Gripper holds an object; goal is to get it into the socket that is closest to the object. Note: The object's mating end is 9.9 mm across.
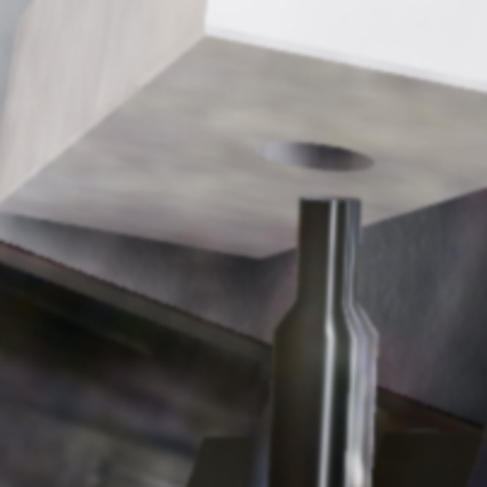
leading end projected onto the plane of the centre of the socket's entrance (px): (335, 158)
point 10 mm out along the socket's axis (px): (301, 257)
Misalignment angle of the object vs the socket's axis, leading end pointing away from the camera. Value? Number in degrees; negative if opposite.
-15
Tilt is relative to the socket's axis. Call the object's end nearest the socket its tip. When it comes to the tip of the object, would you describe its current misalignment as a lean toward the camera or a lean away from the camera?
Toward
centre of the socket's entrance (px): (314, 156)
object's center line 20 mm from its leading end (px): (321, 401)
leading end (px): (330, 198)
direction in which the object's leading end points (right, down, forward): [0.02, -0.99, -0.10]
